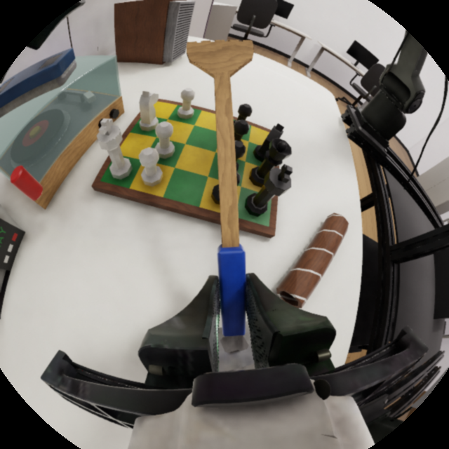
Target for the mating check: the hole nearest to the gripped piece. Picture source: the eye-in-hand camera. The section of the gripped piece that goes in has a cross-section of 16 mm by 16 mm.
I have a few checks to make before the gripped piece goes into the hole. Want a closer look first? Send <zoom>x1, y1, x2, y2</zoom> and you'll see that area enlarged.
<zoom>200, 270, 310, 380</zoom>
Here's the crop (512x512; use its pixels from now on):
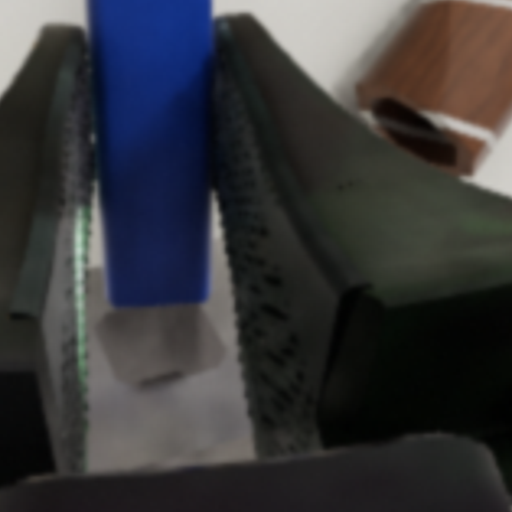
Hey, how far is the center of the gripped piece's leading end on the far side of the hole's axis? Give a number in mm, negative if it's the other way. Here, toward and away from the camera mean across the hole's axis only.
+8.1
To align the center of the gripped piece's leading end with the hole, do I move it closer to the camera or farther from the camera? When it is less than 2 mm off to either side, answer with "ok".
Closer
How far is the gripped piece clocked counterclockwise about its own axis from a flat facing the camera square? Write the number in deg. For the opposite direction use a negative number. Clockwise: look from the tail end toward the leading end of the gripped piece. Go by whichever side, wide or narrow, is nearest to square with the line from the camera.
+2
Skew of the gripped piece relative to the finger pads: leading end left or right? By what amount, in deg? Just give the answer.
0°
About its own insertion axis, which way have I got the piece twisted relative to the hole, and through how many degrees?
Clockwise, through 16 degrees.
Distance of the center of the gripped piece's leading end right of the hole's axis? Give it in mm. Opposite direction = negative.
-0.3
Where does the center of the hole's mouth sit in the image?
(159, 340)
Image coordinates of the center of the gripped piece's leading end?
(157, 282)
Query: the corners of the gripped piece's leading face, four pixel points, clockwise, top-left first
(111, 257), (197, 252), (206, 309), (112, 315)
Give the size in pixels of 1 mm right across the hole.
6.6
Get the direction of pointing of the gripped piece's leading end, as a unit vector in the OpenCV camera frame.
[0.05, 0.99, 0.16]
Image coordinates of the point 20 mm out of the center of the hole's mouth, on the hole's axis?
(158, 247)
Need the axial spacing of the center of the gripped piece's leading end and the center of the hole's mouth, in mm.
5.1 mm
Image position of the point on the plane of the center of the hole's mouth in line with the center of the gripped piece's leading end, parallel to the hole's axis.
(157, 304)
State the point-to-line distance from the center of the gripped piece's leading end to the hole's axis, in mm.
8.1 mm
